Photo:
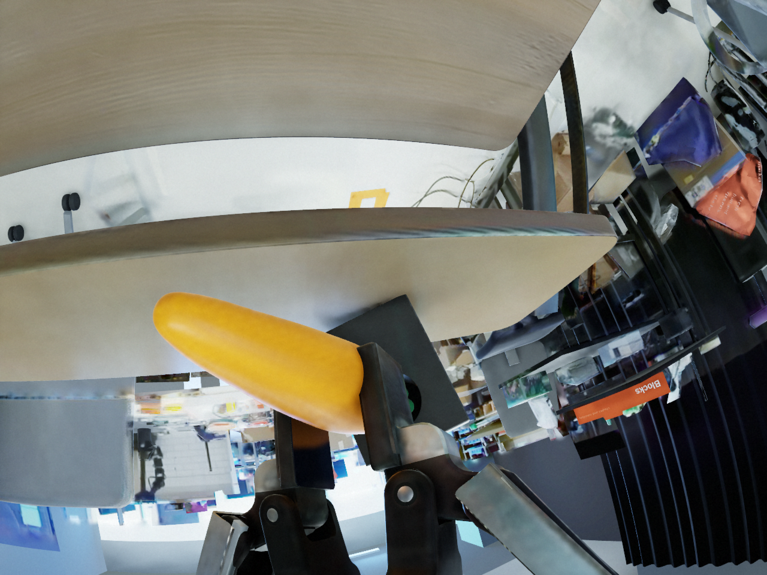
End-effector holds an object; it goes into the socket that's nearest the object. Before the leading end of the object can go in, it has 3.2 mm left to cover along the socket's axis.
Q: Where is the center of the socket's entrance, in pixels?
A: (390, 401)
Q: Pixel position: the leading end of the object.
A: (394, 406)
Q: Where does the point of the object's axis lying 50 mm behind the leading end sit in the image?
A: (348, 390)
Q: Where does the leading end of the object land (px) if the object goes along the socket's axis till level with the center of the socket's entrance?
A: (395, 406)
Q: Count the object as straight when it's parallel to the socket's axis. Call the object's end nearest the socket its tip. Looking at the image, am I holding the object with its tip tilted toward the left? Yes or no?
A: No
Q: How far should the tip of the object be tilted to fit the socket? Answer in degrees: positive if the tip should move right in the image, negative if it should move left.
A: -7°
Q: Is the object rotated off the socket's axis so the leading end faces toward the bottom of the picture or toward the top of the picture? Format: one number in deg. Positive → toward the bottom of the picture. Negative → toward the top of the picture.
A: 2
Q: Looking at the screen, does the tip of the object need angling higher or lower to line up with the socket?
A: Higher
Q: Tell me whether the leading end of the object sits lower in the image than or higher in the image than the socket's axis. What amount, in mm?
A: Lower, 2.5 mm
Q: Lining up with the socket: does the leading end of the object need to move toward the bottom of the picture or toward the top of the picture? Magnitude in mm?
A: Up, 2.5 mm
